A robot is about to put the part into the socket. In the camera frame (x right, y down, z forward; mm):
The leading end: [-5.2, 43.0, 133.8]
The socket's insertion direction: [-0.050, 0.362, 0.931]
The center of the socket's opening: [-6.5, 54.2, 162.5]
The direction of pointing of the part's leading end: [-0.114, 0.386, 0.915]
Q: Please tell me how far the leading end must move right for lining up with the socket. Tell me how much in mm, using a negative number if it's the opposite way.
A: 0.2
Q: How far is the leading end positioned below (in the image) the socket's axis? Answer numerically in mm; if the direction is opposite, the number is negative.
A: 0.0
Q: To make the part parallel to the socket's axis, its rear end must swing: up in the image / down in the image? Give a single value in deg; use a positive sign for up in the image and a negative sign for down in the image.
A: -2
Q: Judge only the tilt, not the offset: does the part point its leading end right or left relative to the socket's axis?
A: left
